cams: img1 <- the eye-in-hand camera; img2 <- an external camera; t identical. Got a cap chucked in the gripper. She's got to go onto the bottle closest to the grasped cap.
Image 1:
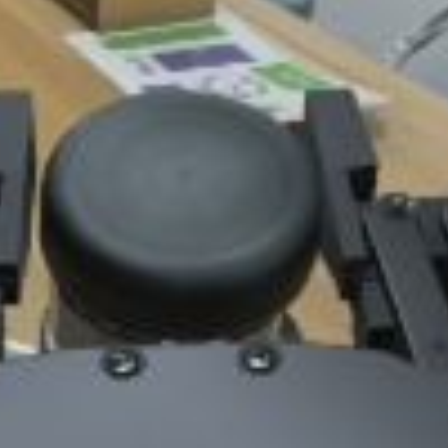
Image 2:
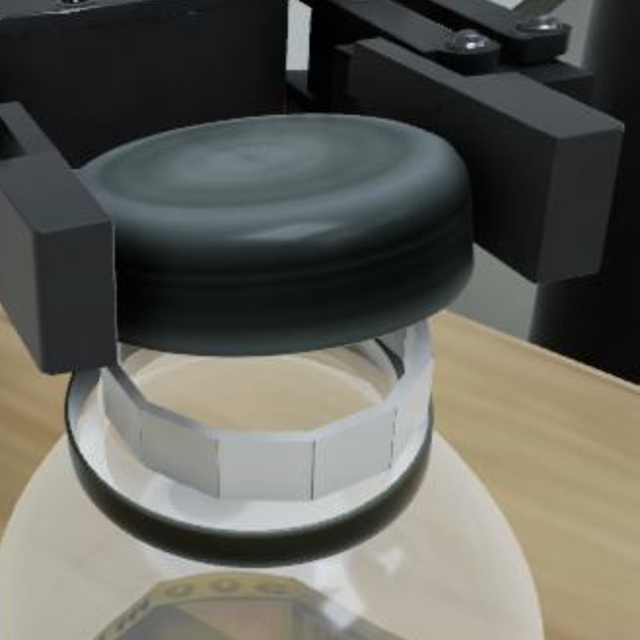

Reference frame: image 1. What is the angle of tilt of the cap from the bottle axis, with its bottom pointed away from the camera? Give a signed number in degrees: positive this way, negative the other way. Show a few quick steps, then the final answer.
If it were straight, the cap would be seen about 58° from end-on
It's seen about 41° from end-on
Its top leans 58 - 41 = 17° towards the camera, so its bottom points away from the camera
=> +17
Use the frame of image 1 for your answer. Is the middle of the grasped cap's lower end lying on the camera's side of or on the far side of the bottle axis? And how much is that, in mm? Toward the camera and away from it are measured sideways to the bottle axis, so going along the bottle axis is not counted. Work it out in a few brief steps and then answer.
Image 1: bottom at x=178, y=233, bottle at x=170, y=278
Image 2: bottom at x=256, y=275, bottle at x=258, y=329
Let g be the gap along the axis, d the offset away from image 1's camera, and s the offset to the right in image 1
s ≈ 0.3 mm
In image 1 it looks 6.9 mm out along the axis: 0.83 g + 0.56 d = 6.9
In image 2 it looks 5.7 mm out along the axis: 0.76 g - 0.63 d - 0.17 s = 5.7
Solving: g = 8.0 mm, d = 0.5 mm
=> far side, 0.5 mm
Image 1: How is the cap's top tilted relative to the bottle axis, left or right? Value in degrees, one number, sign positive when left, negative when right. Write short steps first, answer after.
Bottom at x=178, y=233
10 mm back along its center line: x=184, y=188
If it were straight, that would be at x=186, y=176
The difference has a component of 1.1 px left
At about 6.96 px/mm, that's 1.1 / 6.96 = 0.2 mm
Its top leans asin(0.2 / 10) = 1° that way, so its bottom points right
=> +1
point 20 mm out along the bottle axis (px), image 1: x=186, y=166
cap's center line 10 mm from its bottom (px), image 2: x=250, y=186
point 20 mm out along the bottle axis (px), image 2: x=257, y=178
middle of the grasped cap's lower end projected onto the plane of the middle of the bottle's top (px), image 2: x=256, y=332
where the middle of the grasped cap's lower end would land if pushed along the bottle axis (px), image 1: x=172, y=277
